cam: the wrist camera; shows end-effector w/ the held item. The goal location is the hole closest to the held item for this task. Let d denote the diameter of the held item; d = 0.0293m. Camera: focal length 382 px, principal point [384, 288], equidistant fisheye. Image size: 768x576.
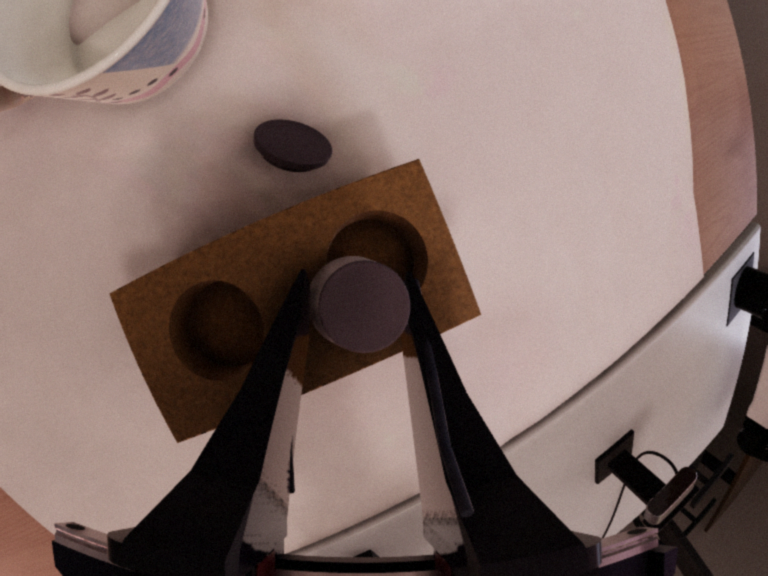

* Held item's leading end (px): [352, 301]
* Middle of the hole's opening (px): [378, 261]
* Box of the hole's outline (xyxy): [326, 210, 427, 312]
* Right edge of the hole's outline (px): [427, 261]
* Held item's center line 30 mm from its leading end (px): [362, 306]
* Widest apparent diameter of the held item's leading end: 91 px
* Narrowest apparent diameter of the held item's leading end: 90 px
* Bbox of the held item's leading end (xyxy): [307, 255, 397, 347]
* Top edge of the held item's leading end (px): [352, 255]
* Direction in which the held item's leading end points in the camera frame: [-0.16, 0.00, 0.99]
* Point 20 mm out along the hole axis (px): [388, 258]
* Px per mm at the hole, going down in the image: 3.1

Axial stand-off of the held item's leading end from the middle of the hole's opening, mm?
Hard to tell from nearly end-on: roughly 0 to 9 mm. A look from the side would settle it.
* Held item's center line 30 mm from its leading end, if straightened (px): [362, 310]
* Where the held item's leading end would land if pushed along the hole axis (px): [352, 301]

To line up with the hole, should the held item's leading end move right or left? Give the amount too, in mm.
Right, 8 mm

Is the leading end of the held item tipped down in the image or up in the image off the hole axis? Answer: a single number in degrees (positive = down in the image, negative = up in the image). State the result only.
2

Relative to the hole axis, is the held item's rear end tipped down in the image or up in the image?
Up

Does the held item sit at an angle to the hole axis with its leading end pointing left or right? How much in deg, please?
0°

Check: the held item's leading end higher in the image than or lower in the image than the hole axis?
Lower

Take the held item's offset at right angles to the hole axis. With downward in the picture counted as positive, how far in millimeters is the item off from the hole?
+13 mm
